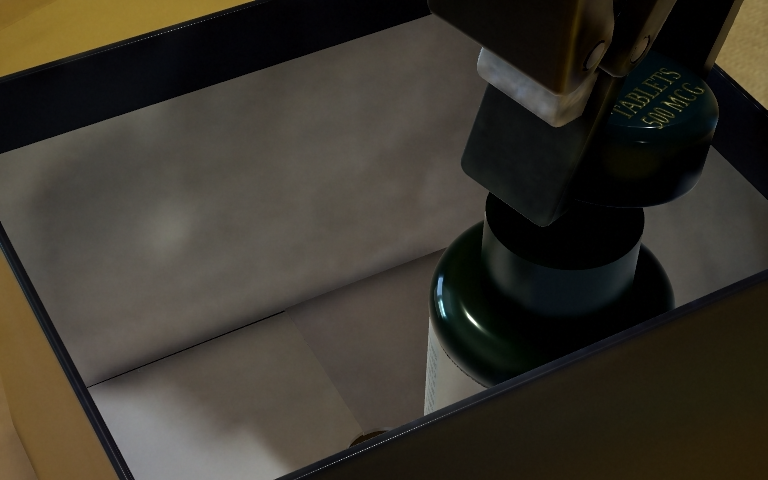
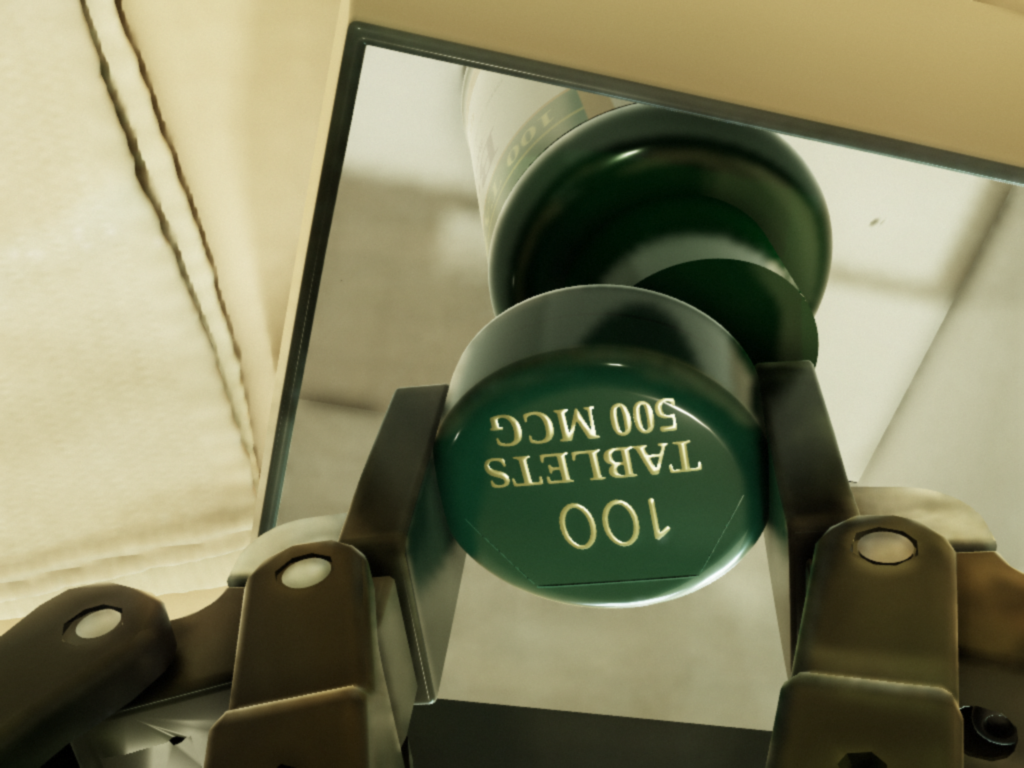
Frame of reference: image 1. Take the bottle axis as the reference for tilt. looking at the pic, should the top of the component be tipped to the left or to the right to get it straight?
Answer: left

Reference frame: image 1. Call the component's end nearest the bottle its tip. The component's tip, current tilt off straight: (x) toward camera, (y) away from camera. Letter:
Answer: x

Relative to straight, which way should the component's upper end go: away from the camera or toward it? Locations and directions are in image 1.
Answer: Its upper end should go toward the camera.

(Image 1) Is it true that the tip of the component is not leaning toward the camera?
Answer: No

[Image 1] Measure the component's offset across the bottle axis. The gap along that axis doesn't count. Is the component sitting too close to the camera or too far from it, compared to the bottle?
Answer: Too far

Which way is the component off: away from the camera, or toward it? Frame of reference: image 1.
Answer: away

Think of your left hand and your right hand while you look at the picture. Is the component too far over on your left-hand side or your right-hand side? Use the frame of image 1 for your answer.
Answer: It's too far over on the right-hand side.

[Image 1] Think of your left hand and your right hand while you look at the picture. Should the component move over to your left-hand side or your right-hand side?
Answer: It should move over to the left-hand side.

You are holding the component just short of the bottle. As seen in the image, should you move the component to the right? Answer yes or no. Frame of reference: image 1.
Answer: No
